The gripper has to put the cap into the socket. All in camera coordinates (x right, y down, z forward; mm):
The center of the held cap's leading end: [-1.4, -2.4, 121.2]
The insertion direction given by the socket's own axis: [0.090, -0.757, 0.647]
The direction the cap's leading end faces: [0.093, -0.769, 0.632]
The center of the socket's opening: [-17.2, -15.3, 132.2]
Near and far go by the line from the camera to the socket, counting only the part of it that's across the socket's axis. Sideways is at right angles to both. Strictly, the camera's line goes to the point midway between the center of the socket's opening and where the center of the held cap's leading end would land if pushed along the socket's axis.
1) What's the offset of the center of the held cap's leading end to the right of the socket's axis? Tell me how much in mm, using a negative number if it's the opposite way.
17
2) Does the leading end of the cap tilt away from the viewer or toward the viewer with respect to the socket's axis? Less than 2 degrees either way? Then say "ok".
ok
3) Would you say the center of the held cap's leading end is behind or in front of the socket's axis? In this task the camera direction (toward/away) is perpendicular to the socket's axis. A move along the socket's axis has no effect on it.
in front
